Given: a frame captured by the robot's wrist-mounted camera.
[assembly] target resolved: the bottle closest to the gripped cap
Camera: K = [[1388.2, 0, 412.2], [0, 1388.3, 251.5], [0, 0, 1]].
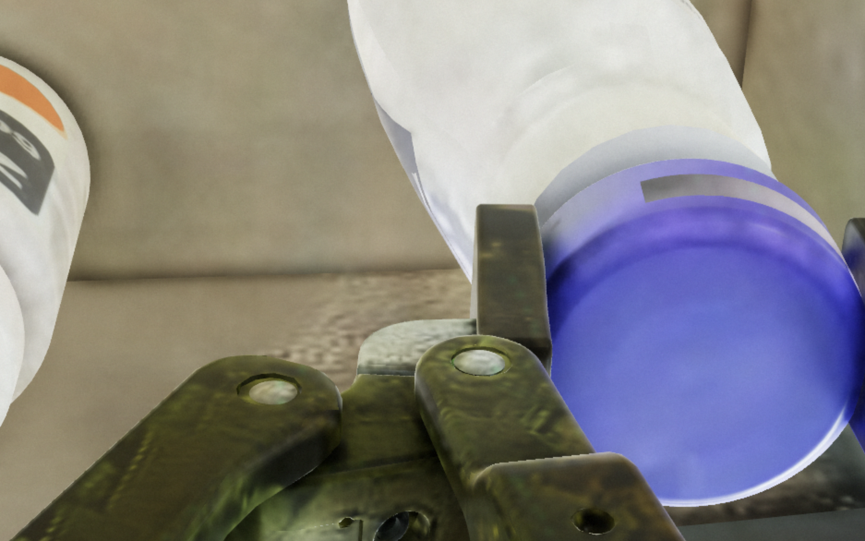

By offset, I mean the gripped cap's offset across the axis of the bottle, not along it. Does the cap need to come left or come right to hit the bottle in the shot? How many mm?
Left, 0.9 mm

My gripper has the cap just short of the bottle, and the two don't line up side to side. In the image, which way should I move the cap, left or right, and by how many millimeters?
Left, 0.9 mm

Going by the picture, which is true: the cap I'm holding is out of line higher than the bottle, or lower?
lower

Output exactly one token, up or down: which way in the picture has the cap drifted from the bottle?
down

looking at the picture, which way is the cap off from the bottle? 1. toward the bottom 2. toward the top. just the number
1

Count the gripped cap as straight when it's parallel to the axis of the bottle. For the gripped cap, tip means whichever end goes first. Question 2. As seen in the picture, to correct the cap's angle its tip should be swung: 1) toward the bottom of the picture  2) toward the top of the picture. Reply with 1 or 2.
1

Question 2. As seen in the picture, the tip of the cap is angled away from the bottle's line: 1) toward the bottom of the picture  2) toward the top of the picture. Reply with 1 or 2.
2

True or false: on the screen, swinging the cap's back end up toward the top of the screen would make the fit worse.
False

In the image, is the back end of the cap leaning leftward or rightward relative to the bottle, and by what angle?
Leftward, 9.1°

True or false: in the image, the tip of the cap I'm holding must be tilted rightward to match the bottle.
False
